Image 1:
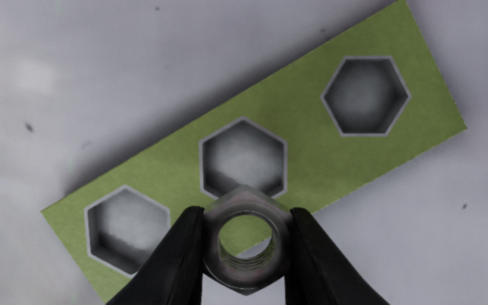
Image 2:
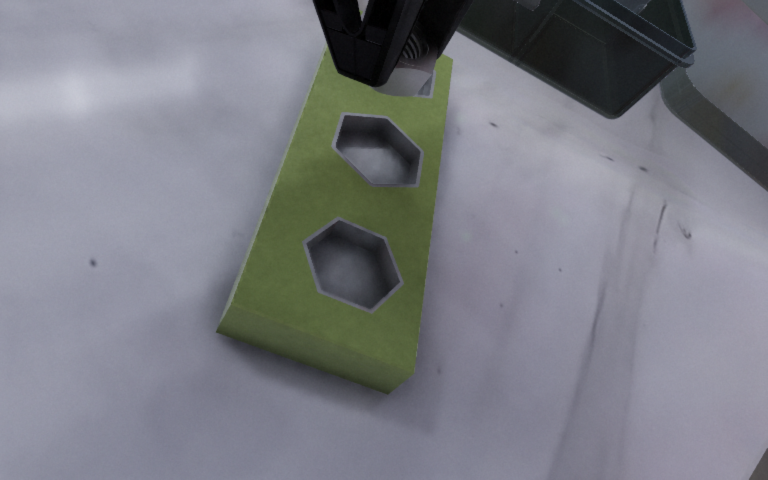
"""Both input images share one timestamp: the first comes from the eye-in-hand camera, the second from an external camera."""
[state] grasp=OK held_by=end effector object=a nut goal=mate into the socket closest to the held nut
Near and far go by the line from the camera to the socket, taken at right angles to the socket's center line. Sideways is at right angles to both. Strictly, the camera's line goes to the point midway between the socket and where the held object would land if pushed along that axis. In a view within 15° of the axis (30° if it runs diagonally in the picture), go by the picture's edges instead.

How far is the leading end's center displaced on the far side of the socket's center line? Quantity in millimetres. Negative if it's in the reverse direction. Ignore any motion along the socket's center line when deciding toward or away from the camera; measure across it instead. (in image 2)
3.7
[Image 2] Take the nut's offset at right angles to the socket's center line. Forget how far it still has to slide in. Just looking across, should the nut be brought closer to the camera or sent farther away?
closer
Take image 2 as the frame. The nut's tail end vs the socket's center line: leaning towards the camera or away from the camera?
Towards
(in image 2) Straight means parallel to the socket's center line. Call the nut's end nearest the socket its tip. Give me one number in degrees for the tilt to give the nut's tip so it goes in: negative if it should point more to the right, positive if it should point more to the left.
-4°
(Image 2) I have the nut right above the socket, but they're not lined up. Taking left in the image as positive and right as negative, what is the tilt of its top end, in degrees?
-4°
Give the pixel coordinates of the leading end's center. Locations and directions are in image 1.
[245, 230]
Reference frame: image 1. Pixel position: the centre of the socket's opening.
[243, 166]
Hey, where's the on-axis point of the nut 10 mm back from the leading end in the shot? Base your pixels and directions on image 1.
[246, 242]
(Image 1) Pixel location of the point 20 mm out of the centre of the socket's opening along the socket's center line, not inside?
[243, 180]
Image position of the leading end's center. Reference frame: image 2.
[381, 65]
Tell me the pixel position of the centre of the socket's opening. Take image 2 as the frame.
[379, 149]
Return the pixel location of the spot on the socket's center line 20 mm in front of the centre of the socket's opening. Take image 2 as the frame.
[408, 105]
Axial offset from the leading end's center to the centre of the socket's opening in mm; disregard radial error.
23.9 mm
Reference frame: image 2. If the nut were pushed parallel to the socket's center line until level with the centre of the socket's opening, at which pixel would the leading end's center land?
[349, 121]
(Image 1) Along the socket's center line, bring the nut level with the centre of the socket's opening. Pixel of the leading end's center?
[245, 204]
